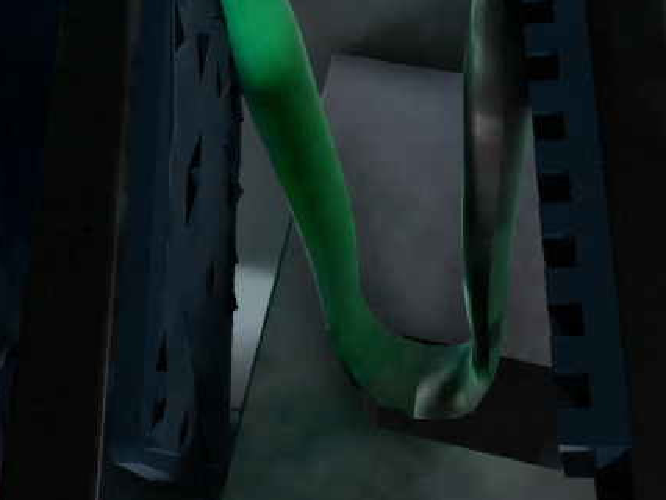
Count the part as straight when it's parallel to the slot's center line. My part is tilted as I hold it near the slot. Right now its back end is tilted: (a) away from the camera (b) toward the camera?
b

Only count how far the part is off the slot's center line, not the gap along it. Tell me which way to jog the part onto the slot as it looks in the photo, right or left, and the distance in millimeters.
Right, 5.5 millimeters

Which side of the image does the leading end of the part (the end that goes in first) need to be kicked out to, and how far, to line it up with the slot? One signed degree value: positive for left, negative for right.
8°

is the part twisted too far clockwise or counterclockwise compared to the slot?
clockwise
